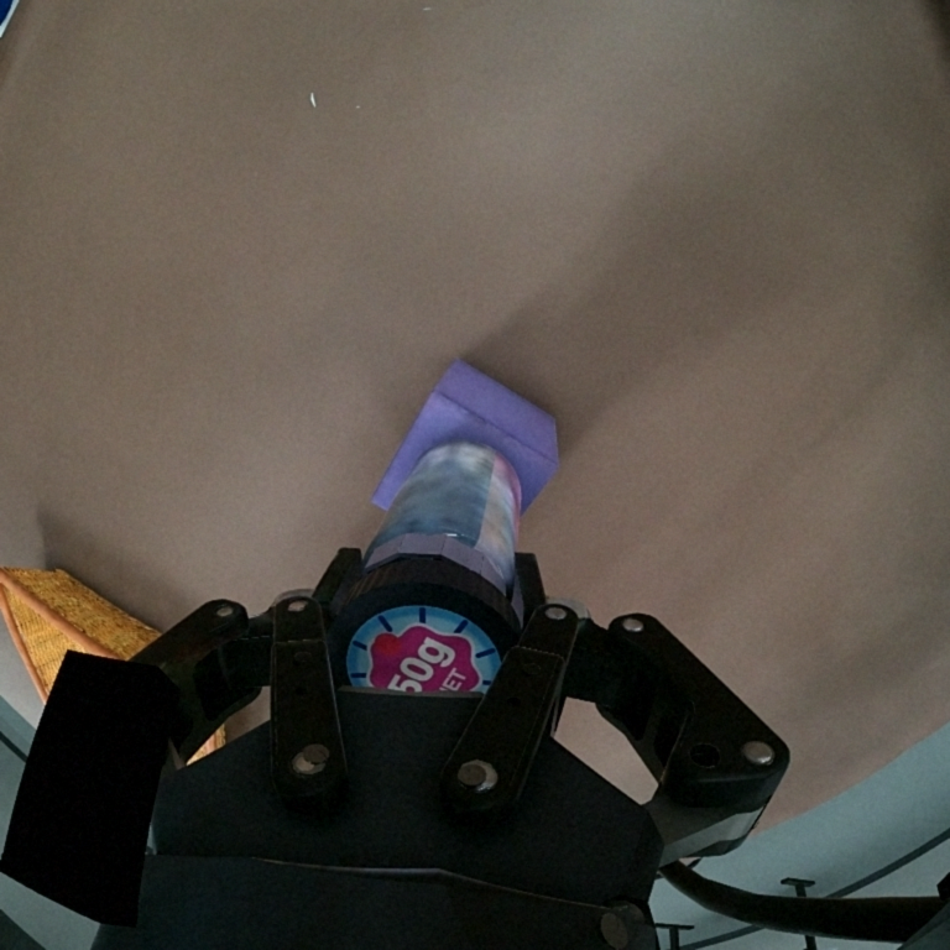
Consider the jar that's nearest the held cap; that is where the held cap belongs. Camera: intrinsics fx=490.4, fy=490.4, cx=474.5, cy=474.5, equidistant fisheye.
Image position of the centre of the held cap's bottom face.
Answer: (427, 644)
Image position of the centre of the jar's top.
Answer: (427, 615)
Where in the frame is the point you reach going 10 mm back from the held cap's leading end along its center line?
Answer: (424, 665)
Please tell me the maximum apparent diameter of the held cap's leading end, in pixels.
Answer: 188 px
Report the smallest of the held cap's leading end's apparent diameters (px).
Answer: 154 px
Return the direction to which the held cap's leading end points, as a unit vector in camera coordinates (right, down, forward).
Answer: [0.01, -0.23, 0.97]
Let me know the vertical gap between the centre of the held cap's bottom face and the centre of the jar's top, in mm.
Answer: 11.2 mm
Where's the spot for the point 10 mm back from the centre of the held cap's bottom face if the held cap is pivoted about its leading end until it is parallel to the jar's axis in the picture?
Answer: (420, 671)
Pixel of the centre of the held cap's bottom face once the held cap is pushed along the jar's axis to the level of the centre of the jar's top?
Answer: (435, 617)
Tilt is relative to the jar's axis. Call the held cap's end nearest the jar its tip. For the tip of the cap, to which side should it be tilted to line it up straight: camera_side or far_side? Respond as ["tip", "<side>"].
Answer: ["tip", "camera_side"]
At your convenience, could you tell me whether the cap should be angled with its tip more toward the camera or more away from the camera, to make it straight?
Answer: Toward
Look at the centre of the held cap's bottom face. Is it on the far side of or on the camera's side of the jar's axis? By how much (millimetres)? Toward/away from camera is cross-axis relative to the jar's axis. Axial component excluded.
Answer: 0.0 mm
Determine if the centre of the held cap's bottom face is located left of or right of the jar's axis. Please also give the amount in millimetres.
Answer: Right, 2.3 mm
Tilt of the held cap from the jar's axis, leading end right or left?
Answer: Left
